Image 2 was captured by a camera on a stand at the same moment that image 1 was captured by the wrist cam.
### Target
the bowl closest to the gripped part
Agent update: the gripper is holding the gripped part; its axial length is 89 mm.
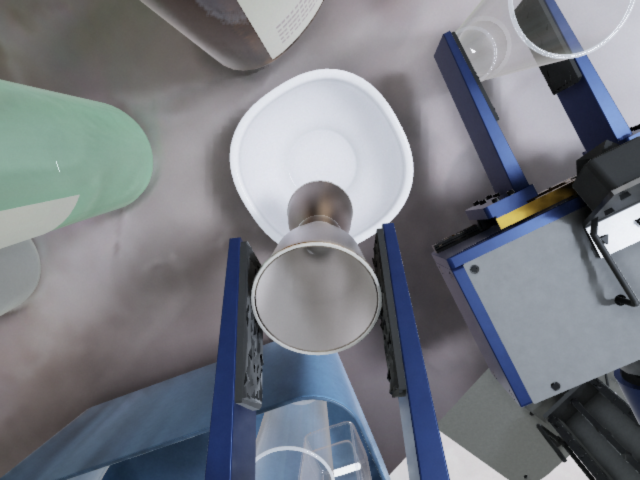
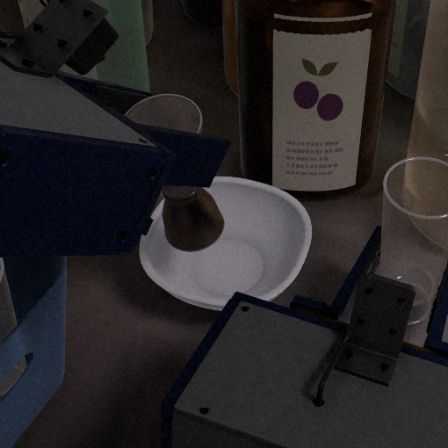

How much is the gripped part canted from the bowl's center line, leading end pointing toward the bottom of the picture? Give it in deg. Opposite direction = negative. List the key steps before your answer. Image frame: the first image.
Leading end at x=320, y=212
50 mm back along its center line: x=320, y=252
If it were straight, that would be at x=318, y=232
The difference has a component of 20.5 px toward the bottom of the picture
At about 2.37 px/mm, that's 20.5 / 2.37 = 8.6 mm
Its back end leans asin(8.6 / 50) = 10° that way, so its leading end points toward the top of the picture
Answer: -10
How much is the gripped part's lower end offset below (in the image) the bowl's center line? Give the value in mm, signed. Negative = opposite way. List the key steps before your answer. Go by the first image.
Leading end at x=320, y=212, bowl at x=321, y=167
Gap along the axis ≈ 24.2 mm
Pushed straight in, it lands at x=320, y=205
Its miss has a component of 38.1 px toward the bottom of the picture
Scale that way ≈ 1.71 px/mm
Offset = 38.1 / 1.71 = 22.3 mm
Answer: 22.3
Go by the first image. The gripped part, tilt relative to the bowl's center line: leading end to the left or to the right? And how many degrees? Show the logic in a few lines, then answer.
Leading end at x=320, y=212
50 mm back along its center line: x=320, y=252
If it were straight, that would be at x=318, y=232
The difference has a component of 1.3 px to the right
At about 2.44 px/mm, that's 1.3 / 2.44 = 0.5 mm
Its back end leans asin(0.5 / 50) = 1° that way, so its leading end points to the left
Answer: Left, 1°
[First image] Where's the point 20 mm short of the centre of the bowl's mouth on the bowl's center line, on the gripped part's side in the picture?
x=321, y=169
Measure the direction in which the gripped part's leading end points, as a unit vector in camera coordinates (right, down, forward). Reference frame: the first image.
[0.00, -0.40, 0.92]
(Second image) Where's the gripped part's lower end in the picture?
x=194, y=226
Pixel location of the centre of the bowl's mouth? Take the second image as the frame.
x=226, y=235
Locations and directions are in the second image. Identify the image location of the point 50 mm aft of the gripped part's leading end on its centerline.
x=176, y=174
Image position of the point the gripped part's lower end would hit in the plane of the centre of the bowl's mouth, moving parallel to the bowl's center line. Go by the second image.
x=196, y=253
